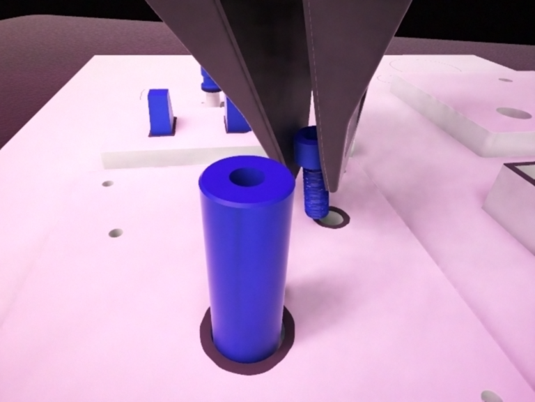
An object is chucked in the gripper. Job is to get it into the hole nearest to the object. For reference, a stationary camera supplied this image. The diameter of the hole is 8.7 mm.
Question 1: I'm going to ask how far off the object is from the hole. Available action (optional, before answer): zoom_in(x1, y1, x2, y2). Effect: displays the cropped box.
zoom_in(250, 120, 390, 260)
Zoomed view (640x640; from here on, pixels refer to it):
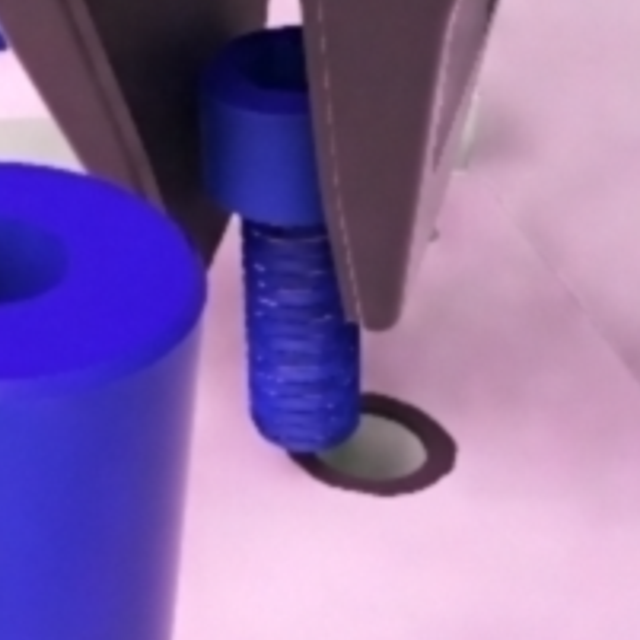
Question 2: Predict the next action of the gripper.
Swing the object's tail end 7 degrees right and 4 degrees away from the camera, pivoting on its lower end. Shift the object 4.7 mm right and 1.4 mm away from the camera. Then push it straight in.
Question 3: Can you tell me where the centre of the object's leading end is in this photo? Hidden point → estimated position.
(304, 416)
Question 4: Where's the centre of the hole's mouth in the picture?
(367, 441)
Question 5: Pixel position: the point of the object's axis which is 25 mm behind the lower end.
(297, 106)
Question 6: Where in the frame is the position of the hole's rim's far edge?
(372, 407)
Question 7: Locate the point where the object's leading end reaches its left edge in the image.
(249, 412)
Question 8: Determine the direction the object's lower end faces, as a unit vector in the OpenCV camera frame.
[0.10, 0.79, 0.60]
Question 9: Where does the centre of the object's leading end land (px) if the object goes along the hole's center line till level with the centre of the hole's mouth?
(301, 441)
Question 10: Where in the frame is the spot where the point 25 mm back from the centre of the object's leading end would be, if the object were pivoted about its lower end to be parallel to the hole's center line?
(352, 99)
